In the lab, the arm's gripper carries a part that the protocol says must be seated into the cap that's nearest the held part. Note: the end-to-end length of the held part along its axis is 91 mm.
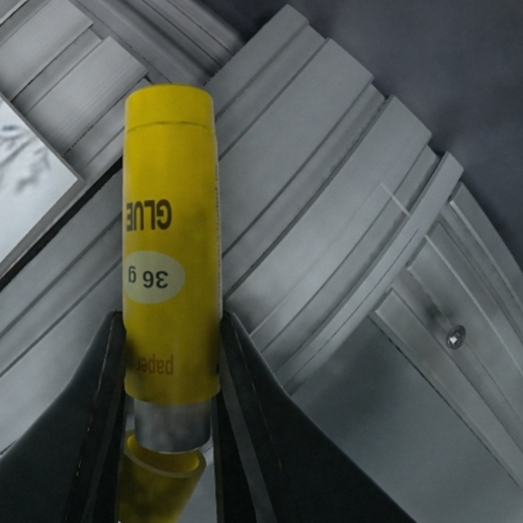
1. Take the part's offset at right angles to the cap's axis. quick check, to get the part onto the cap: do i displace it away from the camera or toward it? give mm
away from the camera, 5 mm
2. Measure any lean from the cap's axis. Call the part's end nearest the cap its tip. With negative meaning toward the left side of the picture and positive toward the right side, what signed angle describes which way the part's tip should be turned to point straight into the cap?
-19°
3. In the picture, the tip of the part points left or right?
right
